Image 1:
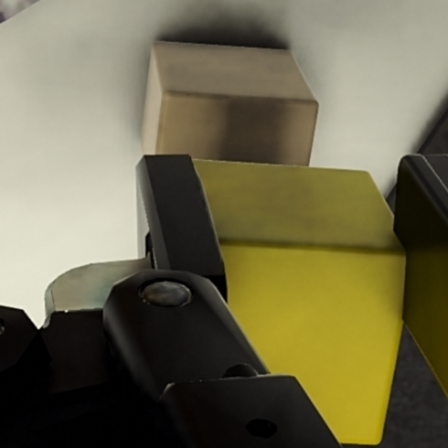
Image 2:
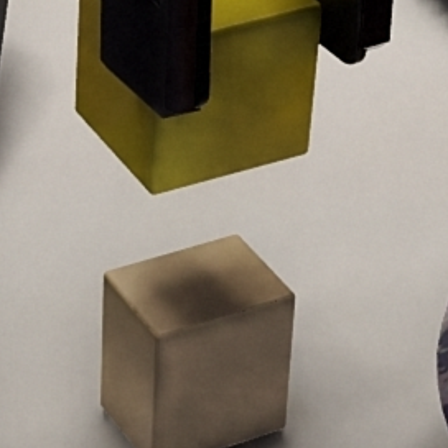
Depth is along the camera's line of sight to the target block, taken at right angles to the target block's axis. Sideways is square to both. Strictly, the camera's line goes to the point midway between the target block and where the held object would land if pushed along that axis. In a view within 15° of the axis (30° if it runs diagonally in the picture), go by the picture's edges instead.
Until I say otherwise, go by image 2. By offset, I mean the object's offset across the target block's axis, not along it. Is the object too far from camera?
Yes
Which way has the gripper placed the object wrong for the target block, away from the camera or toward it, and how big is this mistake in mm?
Away from the camera, 3.5 mm.
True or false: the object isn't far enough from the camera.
False
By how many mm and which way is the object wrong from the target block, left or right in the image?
1.7 mm left
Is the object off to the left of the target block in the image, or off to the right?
It's off to the left.
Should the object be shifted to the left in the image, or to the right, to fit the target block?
It should be shifted to the right.
